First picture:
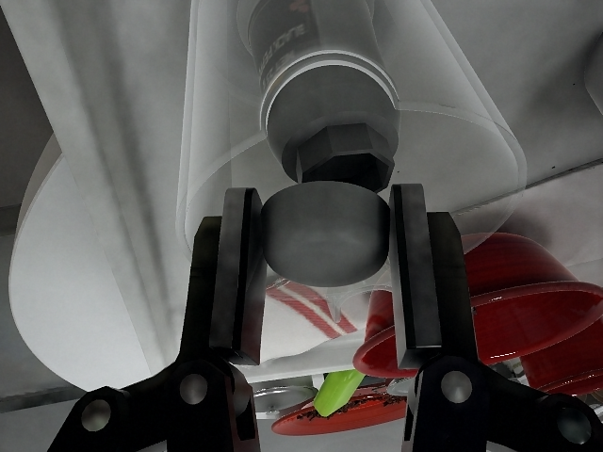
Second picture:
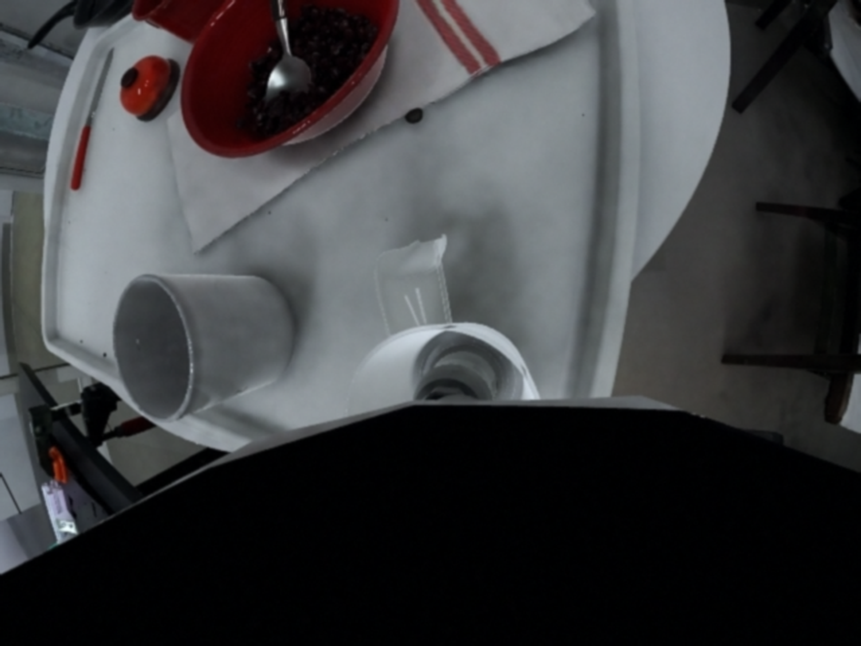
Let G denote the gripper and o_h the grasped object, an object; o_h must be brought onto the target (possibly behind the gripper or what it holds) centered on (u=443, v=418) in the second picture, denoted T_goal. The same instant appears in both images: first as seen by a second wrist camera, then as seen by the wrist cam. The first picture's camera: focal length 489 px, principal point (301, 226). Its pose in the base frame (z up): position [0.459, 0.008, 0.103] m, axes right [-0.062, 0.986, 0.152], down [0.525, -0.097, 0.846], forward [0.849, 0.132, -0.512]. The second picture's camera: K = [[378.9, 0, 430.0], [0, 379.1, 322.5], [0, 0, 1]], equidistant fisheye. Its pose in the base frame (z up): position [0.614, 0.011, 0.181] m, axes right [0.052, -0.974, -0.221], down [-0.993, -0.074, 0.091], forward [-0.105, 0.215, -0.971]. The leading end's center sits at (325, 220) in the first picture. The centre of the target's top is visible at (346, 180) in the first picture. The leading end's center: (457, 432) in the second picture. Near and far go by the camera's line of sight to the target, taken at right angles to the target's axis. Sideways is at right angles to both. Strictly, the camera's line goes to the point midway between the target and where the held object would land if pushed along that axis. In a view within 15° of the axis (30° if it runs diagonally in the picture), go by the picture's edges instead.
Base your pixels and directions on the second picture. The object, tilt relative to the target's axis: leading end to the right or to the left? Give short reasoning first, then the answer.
Leading end at (457, 432)
10 mm back along its center line: (458, 442)
If it were straight, that would be at (453, 442)
The difference has a component of 4.6 px to the right
At about 2.72 px/mm, that's 4.6 / 2.72 = 1.7 mm
Its tail end leans asin(1.7 / 10) = 10° that way, so its leading end points to the left
=> left

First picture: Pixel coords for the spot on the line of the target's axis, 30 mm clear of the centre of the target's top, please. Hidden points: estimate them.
(373, 288)

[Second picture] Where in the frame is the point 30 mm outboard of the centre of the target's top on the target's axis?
(427, 446)

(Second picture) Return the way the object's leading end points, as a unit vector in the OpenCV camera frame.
[0.04, -0.10, 0.99]

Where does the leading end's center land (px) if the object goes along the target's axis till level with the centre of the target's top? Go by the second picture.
(461, 422)

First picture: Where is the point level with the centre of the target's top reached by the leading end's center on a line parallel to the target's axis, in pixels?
(317, 181)
